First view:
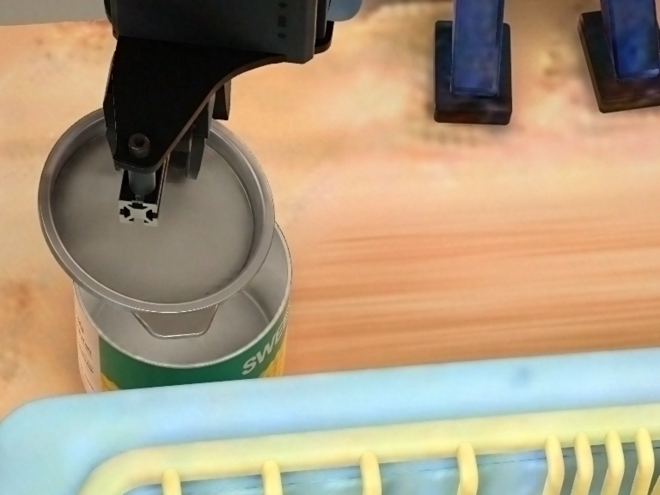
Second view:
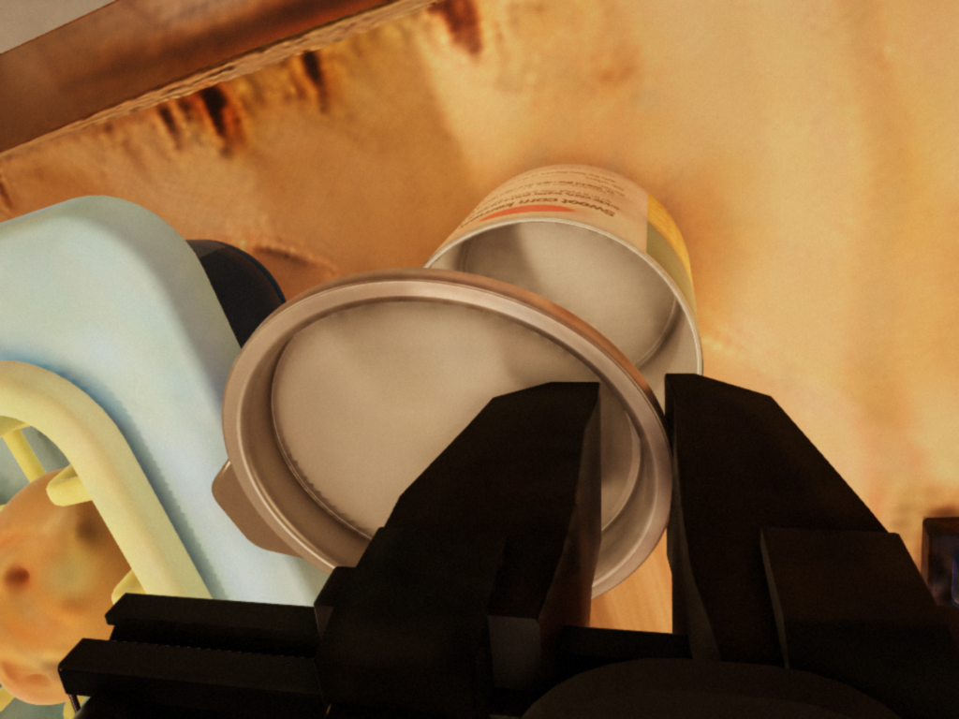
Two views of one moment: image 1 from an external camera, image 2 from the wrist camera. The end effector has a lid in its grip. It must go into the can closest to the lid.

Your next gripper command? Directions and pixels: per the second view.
Swing the lid's tail end 5° to the left and 10° nearer to the camera, pivoting on its leading end. Move the lid 10 mm to the right and 4 mm further from the camera. Then guide it straight in.
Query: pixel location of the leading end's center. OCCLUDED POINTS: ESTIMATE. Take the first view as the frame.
[151, 219]
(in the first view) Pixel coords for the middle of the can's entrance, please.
[182, 269]
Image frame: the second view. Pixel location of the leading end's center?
[452, 435]
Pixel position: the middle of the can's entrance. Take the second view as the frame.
[540, 370]
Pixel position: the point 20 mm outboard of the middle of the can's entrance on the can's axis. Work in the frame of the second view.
[525, 419]
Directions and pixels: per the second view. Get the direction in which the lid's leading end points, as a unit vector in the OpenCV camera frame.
[0.18, -0.57, 0.80]
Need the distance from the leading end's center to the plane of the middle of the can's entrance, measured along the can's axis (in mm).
39 mm
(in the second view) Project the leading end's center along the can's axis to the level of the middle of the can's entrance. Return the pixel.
[500, 335]
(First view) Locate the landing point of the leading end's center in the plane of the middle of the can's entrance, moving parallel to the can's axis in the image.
[152, 289]
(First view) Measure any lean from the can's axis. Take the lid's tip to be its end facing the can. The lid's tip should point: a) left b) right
b
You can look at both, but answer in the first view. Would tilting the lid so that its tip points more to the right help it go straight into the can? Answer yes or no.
yes
